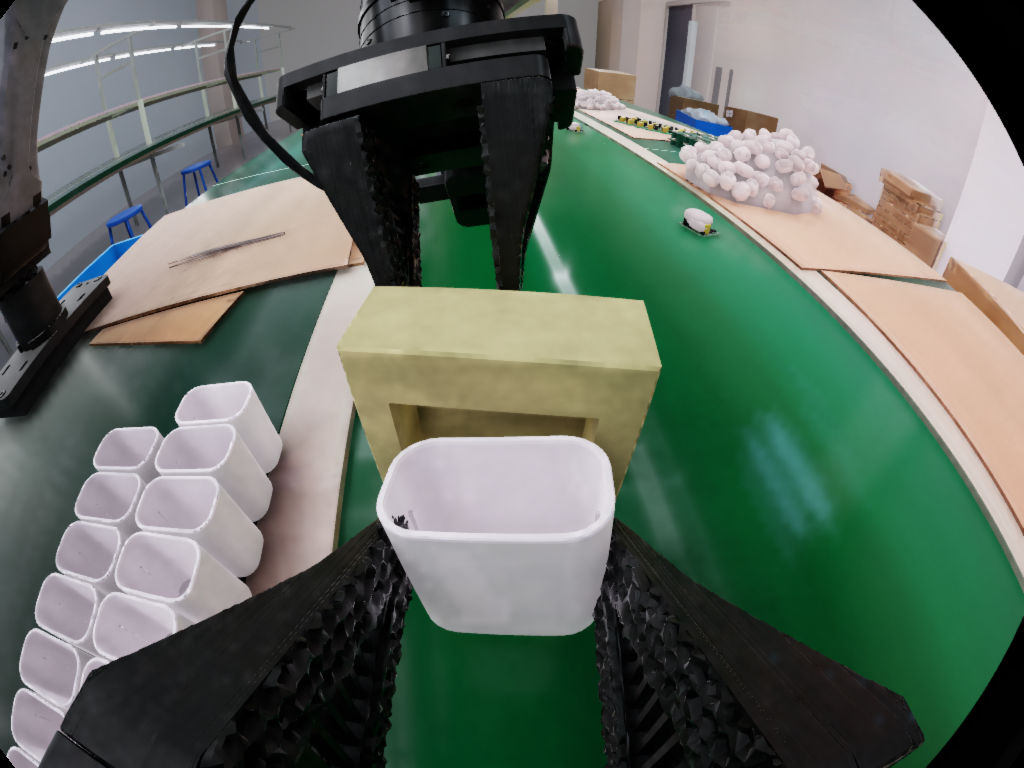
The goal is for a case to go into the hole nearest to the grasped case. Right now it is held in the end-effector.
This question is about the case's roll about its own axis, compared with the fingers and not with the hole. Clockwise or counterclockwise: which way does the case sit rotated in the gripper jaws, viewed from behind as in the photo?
Counterclockwise

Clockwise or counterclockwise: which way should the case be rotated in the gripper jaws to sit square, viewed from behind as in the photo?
Clockwise

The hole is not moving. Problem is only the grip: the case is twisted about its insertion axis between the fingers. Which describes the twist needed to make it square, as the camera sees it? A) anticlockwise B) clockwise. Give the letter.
B

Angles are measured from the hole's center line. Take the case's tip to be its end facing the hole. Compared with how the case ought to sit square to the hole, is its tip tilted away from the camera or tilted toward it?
Away from the camera

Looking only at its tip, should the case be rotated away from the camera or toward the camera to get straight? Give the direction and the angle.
Toward the camera, 8.9°

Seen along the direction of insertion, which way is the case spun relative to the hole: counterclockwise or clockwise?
It's spun counterclockwise.

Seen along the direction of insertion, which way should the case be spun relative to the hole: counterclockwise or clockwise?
It should be spun clockwise.

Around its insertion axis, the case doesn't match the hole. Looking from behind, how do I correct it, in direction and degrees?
Clockwise by 6.5°

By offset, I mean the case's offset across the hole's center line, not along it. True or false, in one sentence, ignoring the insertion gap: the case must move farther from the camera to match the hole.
False, it must not move farther from the camera.

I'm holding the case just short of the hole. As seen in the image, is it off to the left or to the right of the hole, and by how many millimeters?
To the right, 5 mm

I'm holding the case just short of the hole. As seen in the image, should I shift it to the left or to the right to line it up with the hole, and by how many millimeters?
To the left, 5 mm

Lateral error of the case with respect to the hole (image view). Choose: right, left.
Right
